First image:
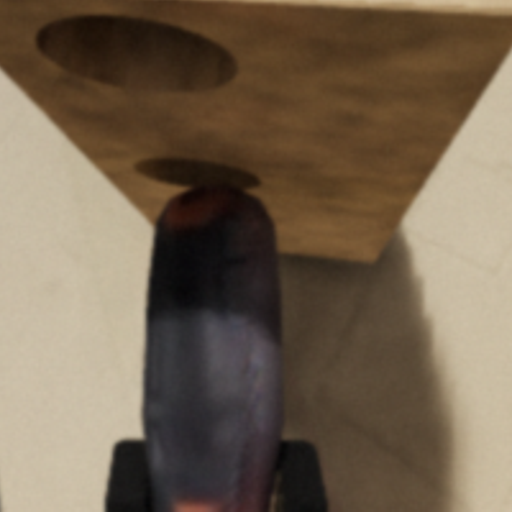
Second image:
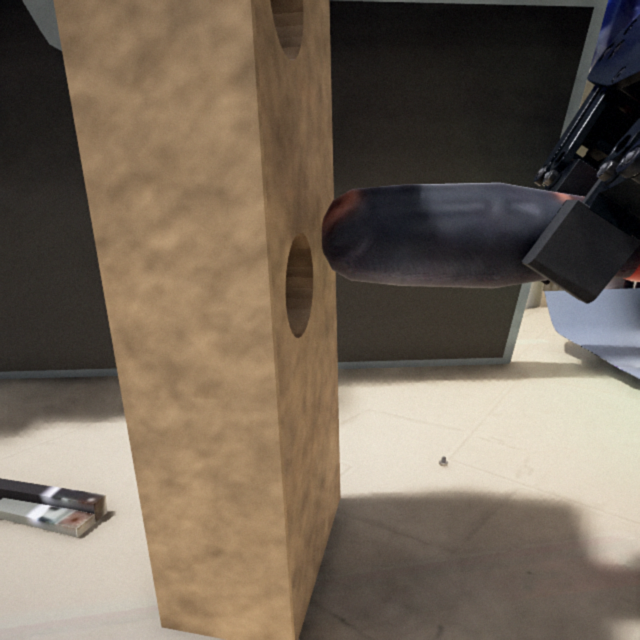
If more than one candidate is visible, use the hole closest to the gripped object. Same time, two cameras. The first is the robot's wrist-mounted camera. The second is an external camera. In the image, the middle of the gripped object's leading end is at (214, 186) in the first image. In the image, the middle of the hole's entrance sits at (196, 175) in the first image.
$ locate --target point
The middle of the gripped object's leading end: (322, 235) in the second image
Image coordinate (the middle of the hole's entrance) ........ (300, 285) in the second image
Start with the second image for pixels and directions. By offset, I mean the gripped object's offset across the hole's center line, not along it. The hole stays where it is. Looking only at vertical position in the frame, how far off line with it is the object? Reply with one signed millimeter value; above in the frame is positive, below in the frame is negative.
+14.2 mm
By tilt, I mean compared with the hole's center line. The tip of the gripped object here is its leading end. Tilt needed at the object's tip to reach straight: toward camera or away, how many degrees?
Away, 7°
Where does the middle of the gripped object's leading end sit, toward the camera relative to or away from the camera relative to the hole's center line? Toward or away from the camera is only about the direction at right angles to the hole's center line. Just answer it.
Away
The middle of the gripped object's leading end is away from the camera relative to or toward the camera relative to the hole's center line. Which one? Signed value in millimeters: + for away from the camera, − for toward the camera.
2.8
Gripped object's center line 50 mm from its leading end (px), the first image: (215, 433)
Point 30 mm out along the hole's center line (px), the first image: (180, 305)
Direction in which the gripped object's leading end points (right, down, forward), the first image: [0.01, -0.97, 0.26]
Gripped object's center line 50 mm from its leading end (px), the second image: (504, 236)
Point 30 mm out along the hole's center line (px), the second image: (407, 288)
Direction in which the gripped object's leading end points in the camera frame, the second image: [-0.99, -0.02, 0.10]
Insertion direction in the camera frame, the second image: [-0.97, -0.05, 0.22]
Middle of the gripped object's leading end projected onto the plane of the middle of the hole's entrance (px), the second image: (304, 235)
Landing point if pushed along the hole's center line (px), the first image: (216, 163)
